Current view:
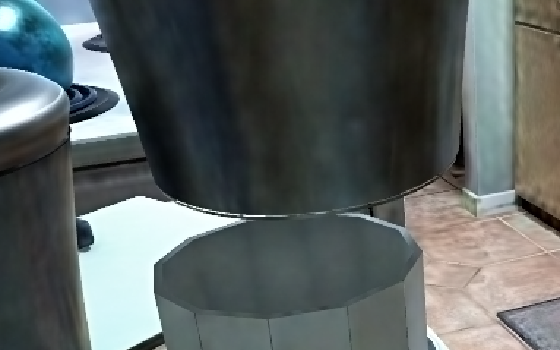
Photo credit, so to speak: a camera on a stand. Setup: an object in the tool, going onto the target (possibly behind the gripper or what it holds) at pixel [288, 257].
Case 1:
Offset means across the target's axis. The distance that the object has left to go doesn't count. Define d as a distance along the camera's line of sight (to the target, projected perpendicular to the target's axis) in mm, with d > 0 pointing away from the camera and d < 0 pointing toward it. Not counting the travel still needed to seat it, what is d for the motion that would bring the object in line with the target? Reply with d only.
-7.2

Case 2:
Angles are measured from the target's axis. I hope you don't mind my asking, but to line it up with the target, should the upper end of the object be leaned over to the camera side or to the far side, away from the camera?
Far side

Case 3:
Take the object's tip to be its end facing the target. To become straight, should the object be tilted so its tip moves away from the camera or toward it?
It should be tilted so its tip moves toward the camera.

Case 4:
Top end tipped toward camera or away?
toward

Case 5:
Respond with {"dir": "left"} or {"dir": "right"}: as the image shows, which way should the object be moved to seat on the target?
{"dir": "left"}

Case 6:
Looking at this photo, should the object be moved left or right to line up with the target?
It should be moved left.

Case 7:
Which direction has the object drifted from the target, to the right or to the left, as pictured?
It has drifted to the right.
